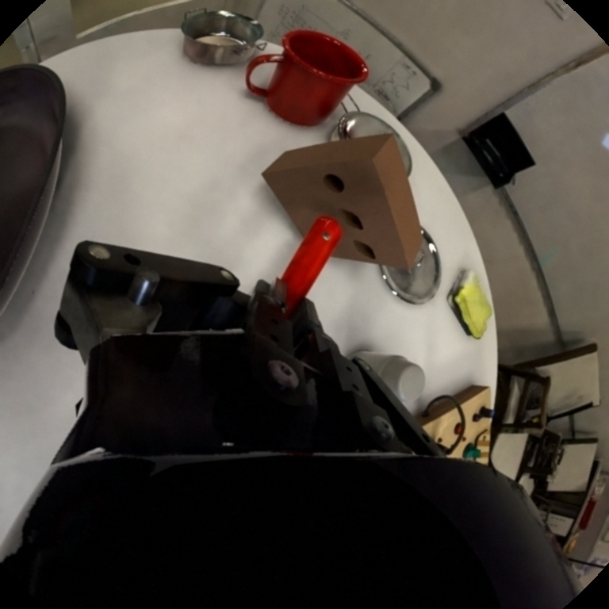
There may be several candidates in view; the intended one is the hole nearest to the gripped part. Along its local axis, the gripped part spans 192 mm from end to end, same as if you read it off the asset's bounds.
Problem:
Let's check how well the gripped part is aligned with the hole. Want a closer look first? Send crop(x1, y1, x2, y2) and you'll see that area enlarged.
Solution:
crop(270, 180, 400, 310)
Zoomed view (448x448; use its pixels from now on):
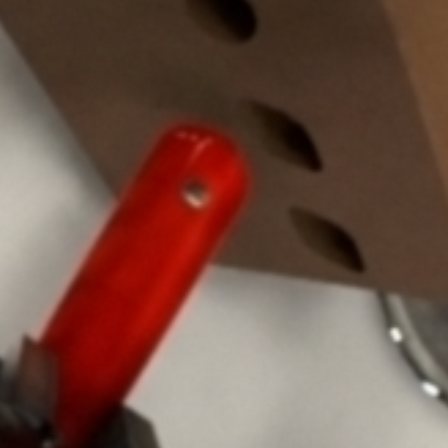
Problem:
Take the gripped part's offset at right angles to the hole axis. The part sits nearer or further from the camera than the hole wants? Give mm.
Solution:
Nearer, 2 mm.
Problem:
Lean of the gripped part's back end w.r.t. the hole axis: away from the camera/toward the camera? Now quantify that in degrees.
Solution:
Away, 1°
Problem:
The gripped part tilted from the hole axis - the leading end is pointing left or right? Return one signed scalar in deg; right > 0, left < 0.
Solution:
-4
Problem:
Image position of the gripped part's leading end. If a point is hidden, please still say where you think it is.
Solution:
(221, 138)
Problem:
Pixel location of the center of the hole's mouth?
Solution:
(279, 135)
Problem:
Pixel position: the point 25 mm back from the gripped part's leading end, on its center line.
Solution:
(159, 240)
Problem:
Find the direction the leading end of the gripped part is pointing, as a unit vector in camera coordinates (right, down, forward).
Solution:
[0.47, -0.83, 0.28]
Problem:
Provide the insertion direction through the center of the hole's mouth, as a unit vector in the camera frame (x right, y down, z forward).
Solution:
[0.52, -0.80, 0.30]
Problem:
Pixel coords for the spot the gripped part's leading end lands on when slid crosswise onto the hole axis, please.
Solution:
(256, 169)
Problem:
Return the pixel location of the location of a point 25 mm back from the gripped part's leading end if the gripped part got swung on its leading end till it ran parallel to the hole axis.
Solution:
(152, 233)
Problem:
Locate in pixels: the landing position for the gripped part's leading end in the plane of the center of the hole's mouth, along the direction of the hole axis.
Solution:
(245, 105)
